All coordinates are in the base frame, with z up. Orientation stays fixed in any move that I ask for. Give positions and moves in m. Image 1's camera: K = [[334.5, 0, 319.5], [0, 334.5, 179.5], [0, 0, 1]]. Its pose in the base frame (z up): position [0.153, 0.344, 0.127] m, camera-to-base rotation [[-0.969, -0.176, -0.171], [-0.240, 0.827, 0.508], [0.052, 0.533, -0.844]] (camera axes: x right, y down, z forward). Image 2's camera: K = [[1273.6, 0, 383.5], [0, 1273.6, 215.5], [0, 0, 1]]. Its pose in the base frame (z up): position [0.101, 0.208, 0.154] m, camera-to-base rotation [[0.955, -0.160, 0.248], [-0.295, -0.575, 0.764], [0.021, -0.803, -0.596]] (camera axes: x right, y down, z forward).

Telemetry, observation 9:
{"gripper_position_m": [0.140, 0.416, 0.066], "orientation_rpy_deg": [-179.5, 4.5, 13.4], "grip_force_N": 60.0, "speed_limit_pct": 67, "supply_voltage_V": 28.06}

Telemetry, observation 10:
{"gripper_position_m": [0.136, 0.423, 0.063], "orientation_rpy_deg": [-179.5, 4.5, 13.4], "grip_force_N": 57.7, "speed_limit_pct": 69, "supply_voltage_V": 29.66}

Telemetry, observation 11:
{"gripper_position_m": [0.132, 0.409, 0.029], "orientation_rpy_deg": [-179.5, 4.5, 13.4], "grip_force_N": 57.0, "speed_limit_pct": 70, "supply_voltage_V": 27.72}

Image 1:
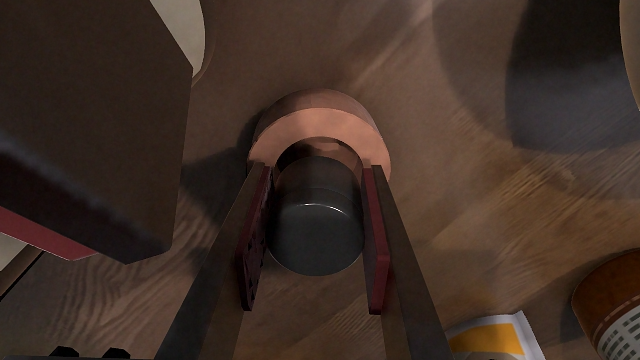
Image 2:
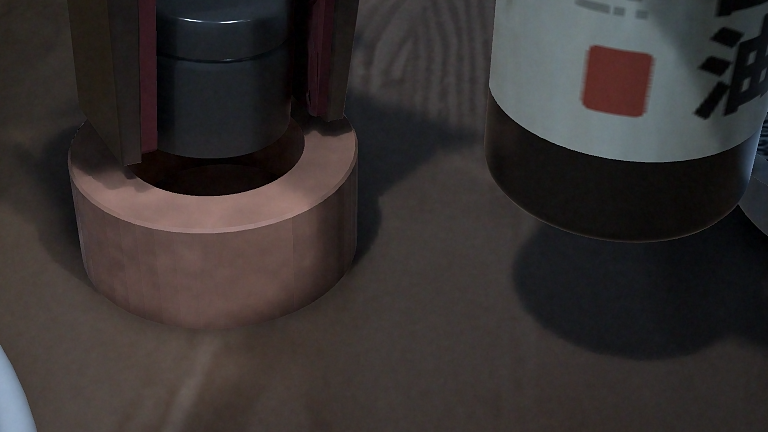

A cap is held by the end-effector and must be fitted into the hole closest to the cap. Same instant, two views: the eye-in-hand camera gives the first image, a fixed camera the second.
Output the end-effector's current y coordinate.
0.409
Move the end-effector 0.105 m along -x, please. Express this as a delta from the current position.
[-0.105, 0.000, 0.000]
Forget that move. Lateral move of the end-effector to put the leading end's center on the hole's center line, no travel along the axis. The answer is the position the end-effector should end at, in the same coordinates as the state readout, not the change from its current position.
[0.132, 0.405, 0.029]
